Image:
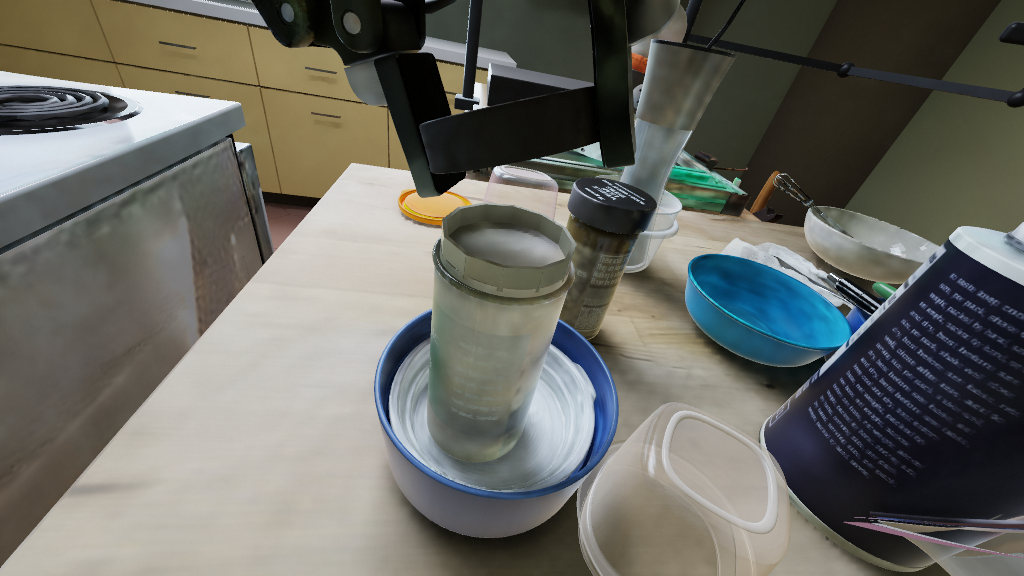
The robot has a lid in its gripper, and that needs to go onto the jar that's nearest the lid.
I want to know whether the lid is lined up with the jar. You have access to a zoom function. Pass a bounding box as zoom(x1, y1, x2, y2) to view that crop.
zoom(400, 20, 670, 290)
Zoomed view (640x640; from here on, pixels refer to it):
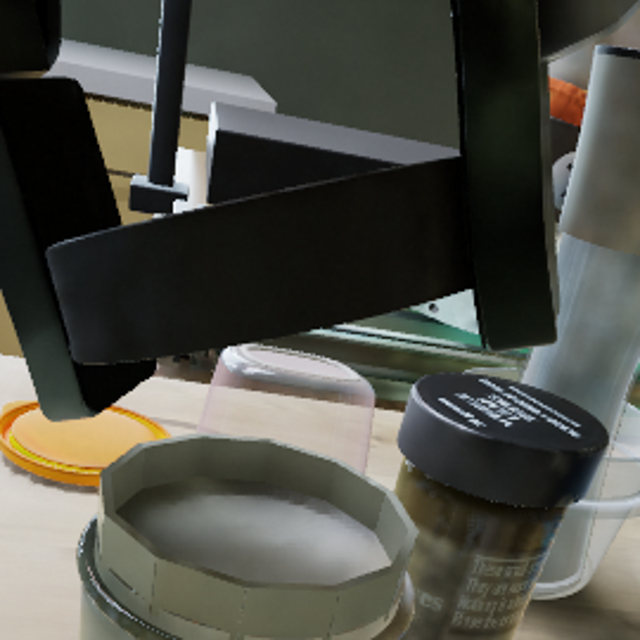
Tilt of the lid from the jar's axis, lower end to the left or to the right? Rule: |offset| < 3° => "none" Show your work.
Lower end at (280, 315)
10 mm back along its center line: (264, 224)
If it were straight, that would be at (296, 225)
The difference has a component of 31.9 px to the left
At about 8.81 px/mm, that's 31.9 / 8.81 = 3.6 mm
Its back end leans asin(3.6 / 10) = 21° that way, so its lower end points to the right
Answer: right
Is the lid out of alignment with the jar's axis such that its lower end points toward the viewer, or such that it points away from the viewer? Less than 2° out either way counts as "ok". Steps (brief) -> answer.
If it were straight, the lid would be seen about 75° from end-on
It's seen about 86° from end-on
Its back end leans 86 - 75 = 11° away from the viewer, so its lower end points toward the viewer
Answer: toward
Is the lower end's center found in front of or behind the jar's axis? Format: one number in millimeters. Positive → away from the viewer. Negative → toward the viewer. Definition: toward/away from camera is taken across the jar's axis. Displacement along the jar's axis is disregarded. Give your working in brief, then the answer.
Lower end at (280, 315), jar at (260, 501)
Gap along the axis ≈ 25.1 mm
Pushed straight on, it lands at (247, 501)
Its miss has a component of 2.8 px toward the viewer
Scale that way ≈ 3.35 px/mm
Offset = 2.8 / 3.35 = 0.8 mm
Answer: -0.8
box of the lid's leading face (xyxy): [73, 272, 495, 364]
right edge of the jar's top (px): (416, 530)
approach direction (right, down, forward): [-0.17, 0.80, 0.58]
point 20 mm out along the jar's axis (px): (287, 357)
